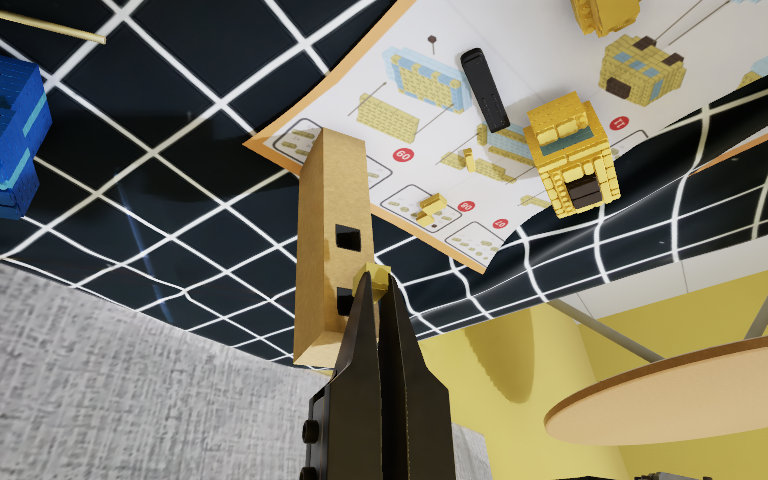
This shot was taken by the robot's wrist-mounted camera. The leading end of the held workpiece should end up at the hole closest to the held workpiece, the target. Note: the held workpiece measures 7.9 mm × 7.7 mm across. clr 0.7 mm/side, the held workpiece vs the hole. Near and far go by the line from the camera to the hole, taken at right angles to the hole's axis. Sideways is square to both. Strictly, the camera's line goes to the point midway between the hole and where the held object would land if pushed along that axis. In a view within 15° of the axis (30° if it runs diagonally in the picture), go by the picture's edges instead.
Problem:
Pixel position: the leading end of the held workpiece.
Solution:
[364, 291]
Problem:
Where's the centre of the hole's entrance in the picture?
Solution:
[351, 302]
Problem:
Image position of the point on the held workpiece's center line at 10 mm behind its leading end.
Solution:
[376, 278]
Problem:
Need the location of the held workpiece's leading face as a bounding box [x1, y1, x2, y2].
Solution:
[352, 277, 375, 305]
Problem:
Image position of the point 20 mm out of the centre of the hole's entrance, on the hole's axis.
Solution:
[379, 272]
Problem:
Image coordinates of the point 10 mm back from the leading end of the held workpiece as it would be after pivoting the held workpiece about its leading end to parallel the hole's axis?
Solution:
[378, 275]
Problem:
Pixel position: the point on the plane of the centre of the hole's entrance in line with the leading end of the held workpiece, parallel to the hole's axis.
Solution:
[352, 303]
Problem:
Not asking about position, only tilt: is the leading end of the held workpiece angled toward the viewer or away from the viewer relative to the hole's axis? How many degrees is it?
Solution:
7 degrees away
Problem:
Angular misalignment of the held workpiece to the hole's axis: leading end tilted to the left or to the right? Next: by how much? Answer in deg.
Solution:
0 degrees
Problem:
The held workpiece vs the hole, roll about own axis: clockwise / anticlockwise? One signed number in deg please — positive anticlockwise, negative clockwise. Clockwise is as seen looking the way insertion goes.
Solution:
-2
